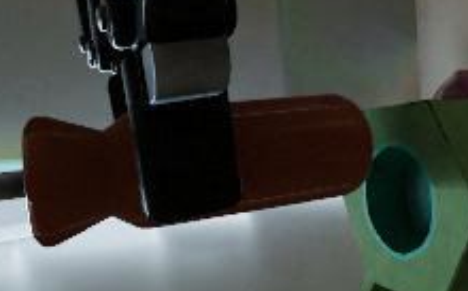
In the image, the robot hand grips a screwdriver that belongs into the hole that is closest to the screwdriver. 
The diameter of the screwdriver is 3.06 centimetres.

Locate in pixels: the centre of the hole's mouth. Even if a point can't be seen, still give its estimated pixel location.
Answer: [395, 199]
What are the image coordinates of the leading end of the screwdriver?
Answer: [349, 142]
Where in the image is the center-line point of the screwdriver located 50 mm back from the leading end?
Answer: [188, 162]
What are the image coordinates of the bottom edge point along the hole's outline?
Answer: [400, 253]
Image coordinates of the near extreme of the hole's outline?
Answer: [431, 200]
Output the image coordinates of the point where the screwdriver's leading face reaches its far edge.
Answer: [327, 146]
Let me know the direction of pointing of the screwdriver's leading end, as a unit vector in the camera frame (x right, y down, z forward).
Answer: [0.92, -0.09, 0.38]
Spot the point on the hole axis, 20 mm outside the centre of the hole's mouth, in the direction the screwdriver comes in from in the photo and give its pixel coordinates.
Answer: [336, 205]
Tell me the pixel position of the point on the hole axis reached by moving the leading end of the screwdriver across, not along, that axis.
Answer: [361, 202]
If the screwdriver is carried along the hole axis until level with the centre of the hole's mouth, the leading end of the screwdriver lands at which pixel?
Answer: [382, 141]
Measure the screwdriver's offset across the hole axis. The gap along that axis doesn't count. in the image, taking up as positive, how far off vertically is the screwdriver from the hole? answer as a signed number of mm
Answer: +17.9 mm
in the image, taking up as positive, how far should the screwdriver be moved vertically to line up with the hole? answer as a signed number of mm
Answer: -17.9 mm
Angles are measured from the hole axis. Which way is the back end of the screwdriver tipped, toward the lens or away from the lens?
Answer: Toward the lens
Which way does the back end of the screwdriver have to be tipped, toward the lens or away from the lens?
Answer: Away from the lens
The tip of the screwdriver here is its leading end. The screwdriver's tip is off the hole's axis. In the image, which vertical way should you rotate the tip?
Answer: Down
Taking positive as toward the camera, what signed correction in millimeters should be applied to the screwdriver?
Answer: +3.7 mm
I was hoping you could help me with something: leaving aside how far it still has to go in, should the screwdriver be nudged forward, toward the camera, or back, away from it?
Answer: forward
